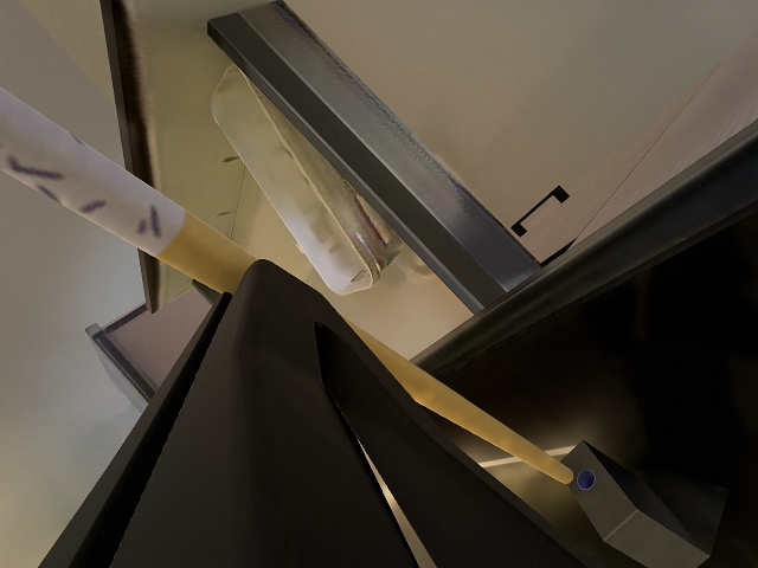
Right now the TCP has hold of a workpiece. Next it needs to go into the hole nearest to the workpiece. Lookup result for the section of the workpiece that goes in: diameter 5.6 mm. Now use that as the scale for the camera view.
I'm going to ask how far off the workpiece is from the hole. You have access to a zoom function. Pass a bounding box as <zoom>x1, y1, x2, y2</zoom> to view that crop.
<zoom>480, 400, 620, 540</zoom>
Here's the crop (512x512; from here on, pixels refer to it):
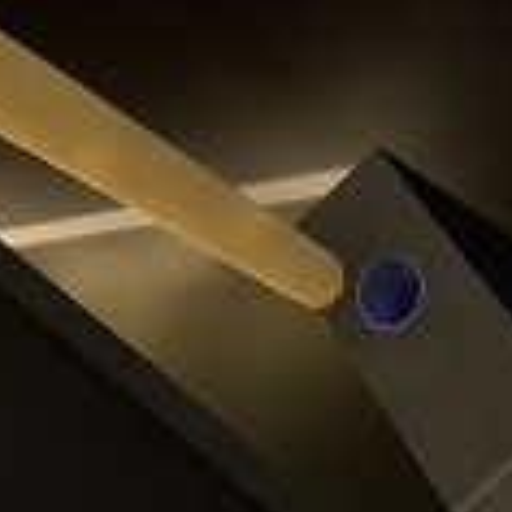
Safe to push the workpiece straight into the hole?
No. Tilt the workpiece's back end 20° away from the camera, pivoting on its leading end. Shift the workpiece 0.0026 m up in the image and 0.0035 m toward the camera. Then push it straight in.
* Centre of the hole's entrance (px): [389, 291]
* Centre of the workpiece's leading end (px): [318, 279]
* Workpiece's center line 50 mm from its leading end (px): [67, 125]
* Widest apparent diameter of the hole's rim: 70 px
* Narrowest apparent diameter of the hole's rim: 59 px
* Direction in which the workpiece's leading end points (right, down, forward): [0.62, 0.48, 0.61]
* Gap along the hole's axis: 0.0043 m
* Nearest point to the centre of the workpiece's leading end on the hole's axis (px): [359, 272]
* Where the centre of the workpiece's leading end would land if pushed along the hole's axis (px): [348, 298]
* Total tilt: 20°
